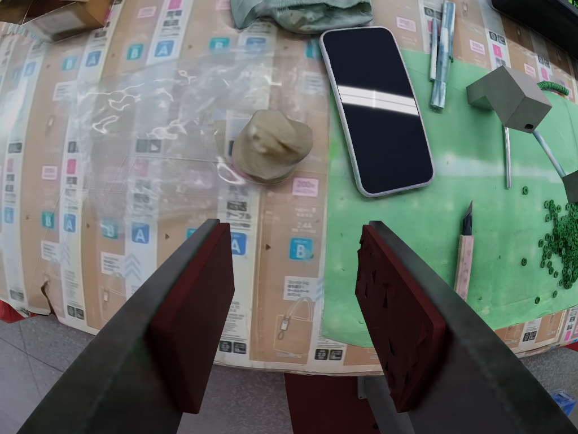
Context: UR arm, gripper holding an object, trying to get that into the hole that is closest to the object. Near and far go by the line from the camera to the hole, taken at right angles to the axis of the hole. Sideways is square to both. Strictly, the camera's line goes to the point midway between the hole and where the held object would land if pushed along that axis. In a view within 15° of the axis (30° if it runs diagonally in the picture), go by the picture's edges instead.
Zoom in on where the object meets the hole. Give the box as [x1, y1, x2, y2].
[470, 80, 570, 180]
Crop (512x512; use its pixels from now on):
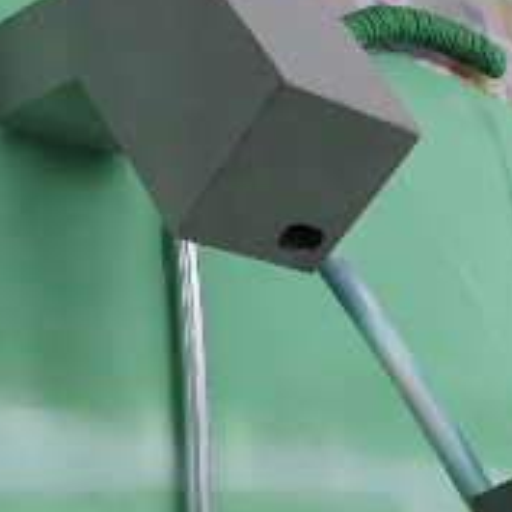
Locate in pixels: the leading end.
[331, 264]
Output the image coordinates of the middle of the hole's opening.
[301, 239]
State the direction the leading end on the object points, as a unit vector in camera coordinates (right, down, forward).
[-0.11, -0.86, 0.49]
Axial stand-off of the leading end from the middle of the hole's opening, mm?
6.2 mm
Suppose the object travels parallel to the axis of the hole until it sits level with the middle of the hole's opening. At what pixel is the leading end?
[316, 239]
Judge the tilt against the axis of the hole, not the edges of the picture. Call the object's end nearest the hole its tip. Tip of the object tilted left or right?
Left
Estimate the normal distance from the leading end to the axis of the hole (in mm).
4.0
